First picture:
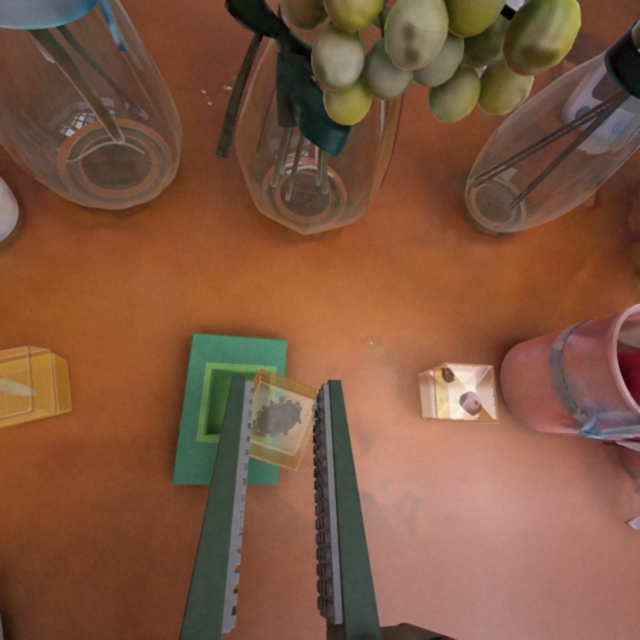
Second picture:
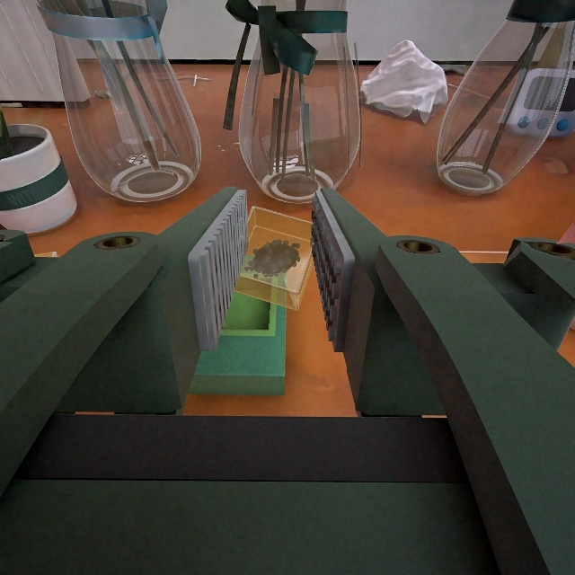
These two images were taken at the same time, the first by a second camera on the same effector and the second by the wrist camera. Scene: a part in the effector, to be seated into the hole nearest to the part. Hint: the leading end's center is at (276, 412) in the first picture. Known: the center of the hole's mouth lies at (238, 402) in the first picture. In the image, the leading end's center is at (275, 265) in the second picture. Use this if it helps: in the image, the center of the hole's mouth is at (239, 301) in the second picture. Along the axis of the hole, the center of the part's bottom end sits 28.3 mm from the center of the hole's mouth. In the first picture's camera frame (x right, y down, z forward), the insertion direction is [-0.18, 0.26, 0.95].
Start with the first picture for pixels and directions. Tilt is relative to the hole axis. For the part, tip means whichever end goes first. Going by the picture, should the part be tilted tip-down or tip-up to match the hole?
tip-down
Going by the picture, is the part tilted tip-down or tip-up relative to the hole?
tip-up
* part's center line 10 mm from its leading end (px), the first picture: (277, 421)
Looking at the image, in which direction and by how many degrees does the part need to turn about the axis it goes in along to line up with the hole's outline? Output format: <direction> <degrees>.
counterclockwise 17
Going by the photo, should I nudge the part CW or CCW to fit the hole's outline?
Nudge it 17° CCW.
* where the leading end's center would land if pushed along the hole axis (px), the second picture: (276, 309)
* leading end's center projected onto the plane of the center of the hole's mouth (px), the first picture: (273, 412)
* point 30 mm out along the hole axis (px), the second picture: (231, 255)
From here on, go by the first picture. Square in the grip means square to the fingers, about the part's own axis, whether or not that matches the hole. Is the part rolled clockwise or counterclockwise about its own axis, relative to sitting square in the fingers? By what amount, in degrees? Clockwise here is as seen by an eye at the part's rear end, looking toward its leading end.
17° clockwise
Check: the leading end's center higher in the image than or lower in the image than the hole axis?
lower
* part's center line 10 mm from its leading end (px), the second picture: (274, 254)
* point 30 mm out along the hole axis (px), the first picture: (234, 400)
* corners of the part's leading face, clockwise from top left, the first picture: (258, 367), (321, 390), (294, 455), (230, 435)
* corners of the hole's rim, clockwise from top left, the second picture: (213, 277), (271, 278), (268, 330), (201, 329)
